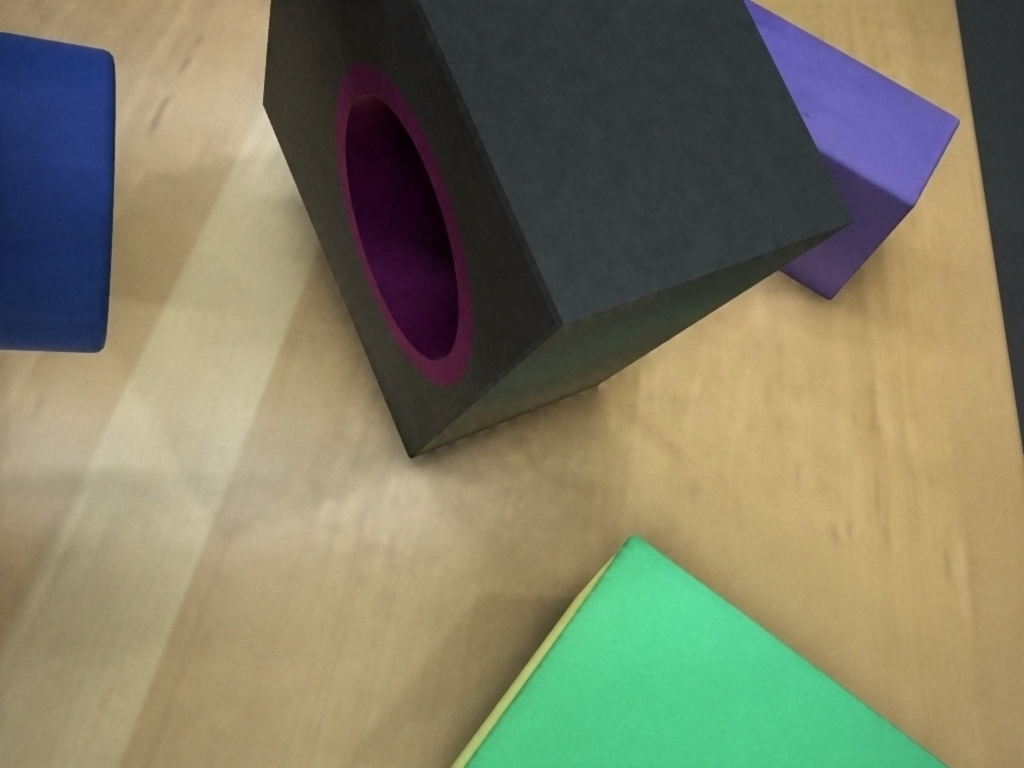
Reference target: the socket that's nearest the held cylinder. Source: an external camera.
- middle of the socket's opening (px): (397, 233)
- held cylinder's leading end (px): (109, 206)
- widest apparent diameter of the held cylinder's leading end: 302 px
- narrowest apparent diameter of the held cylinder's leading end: 10 px
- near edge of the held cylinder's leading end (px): (115, 195)
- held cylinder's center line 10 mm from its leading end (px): (24, 197)
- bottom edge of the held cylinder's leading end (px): (104, 353)
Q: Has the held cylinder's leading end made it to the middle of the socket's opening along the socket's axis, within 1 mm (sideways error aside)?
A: no
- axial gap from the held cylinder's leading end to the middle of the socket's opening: 40 mm
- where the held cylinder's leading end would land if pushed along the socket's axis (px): (381, 142)
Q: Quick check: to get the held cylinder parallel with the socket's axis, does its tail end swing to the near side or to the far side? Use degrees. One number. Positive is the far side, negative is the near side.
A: 1
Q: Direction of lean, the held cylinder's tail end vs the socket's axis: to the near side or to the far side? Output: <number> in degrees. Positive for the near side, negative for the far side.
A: 1
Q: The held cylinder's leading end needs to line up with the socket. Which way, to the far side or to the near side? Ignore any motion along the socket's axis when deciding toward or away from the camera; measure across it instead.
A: far side
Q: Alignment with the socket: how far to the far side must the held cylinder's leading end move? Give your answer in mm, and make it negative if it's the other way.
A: 5
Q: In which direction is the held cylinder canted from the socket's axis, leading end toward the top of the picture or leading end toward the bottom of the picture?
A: down
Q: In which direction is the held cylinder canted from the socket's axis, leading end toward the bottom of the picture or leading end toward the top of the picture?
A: down
